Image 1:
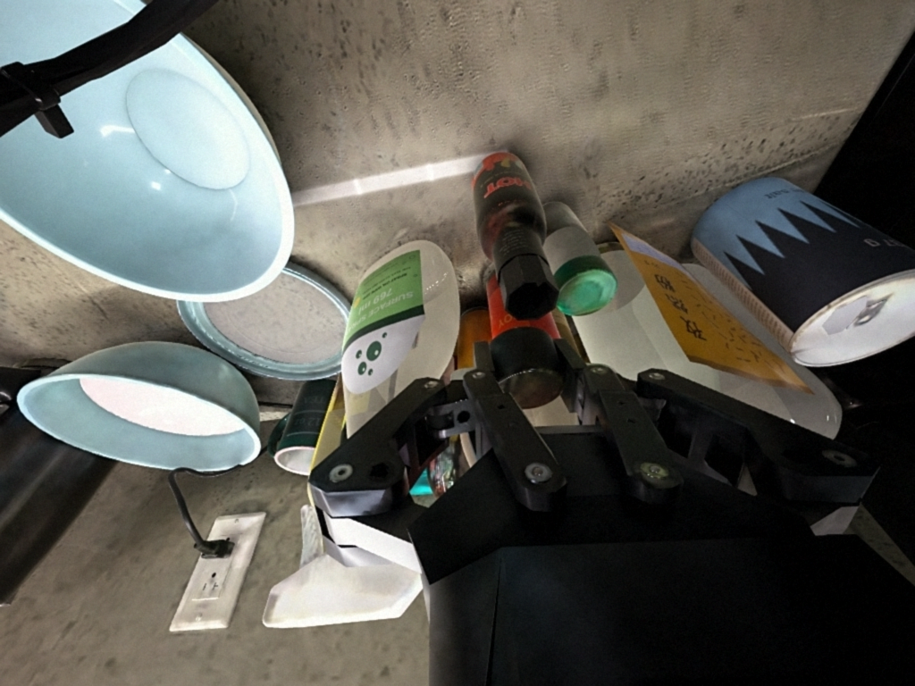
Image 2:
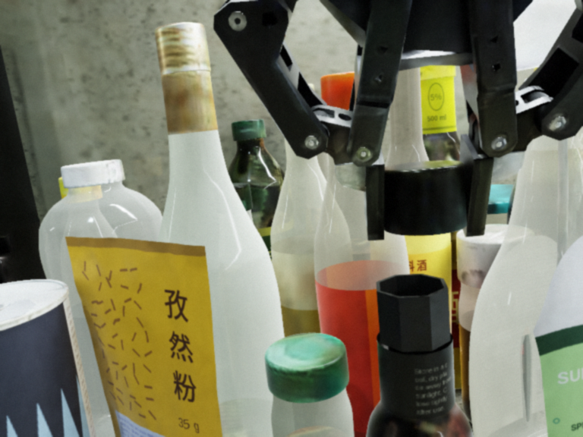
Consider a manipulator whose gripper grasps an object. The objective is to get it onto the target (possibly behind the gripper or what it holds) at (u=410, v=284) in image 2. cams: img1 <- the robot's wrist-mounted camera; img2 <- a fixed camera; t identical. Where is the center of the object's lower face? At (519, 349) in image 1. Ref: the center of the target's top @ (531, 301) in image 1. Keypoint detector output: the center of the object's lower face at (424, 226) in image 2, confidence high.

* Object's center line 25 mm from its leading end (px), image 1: (528, 390)
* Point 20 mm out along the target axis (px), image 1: (539, 328)
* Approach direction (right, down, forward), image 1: [-0.04, -0.73, 0.68]
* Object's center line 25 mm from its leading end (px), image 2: (421, 166)
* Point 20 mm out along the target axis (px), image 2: (407, 236)
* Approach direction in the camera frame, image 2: [0.10, 0.98, 0.19]
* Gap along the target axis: 20.1 mm
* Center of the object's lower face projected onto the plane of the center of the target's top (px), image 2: (426, 272)
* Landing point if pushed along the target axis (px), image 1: (513, 322)

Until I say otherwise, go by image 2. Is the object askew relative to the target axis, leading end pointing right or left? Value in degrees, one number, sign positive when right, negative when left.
0

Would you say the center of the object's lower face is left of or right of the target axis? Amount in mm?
Right, 6.6 mm

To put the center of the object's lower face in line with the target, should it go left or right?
Left

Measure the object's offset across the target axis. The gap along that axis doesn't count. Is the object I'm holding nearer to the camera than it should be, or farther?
It's farther than it should be.
